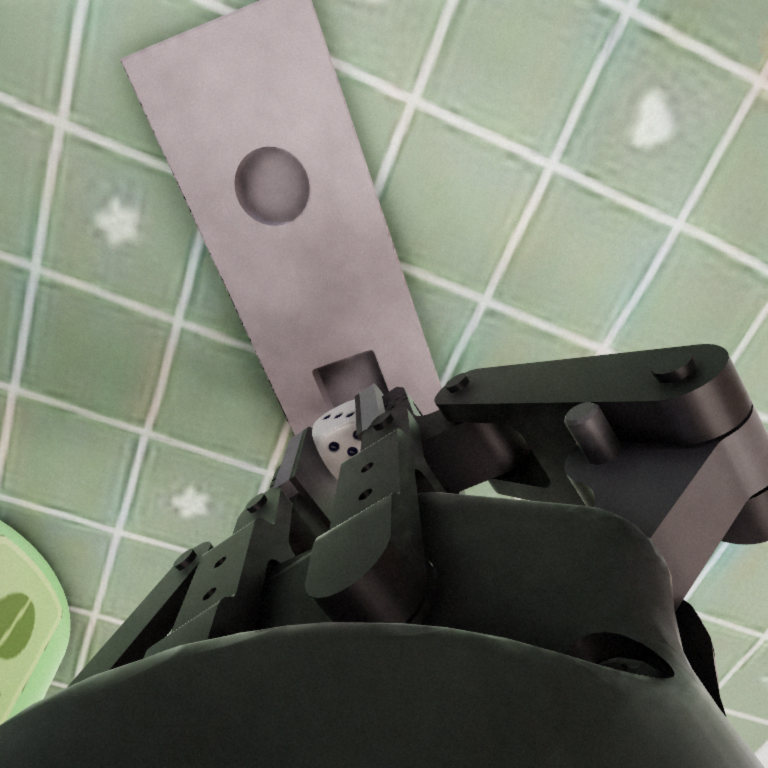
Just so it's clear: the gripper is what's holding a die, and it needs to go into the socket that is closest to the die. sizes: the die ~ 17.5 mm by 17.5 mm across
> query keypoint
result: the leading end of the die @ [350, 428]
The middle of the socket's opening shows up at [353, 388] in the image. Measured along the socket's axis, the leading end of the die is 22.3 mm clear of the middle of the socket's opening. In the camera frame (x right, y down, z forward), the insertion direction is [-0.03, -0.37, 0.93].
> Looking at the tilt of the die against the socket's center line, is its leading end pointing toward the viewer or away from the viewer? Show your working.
If it were straight, the die would be seen about 27° from end-on
It's seen about 22° from end-on
Its back end leans 27 - 22 = 5° toward the viewer, so its leading end points away from the viewer
Answer: away
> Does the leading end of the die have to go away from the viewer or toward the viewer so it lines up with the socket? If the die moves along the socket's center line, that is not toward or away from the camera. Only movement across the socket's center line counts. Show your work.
Leading end at [350, 428], socket at [353, 388]
Gap along the axis ≈ 22.3 mm
Pushed straight in, it lands at [352, 399]
Its miss has a component of 11.5 px away from the viewer
Scale that way ≈ 2.66 px/mm
Offset = 11.5 / 2.66 = 4.3 mm
Answer: toward
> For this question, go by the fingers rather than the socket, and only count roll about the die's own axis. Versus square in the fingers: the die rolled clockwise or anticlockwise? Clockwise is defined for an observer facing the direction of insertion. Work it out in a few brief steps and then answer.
Across its leading end, its midline runs from [325, 441] to [375, 416]
Square in the fingers, that would run from [327, 443] to [374, 413]
So it's rolled about 7° clockwise
Answer: clockwise
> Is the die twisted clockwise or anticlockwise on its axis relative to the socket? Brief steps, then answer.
Across its leading end, its midline runs from [325, 441] to [375, 416]
Matched to the socket, that would run from [324, 438] to [377, 419]
So it's rolled about 7° anticlockwise
Answer: anticlockwise
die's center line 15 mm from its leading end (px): [352, 448]
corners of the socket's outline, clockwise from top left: [310, 370], [372, 348], [394, 406], [334, 425]
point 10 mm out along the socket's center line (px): [352, 400]
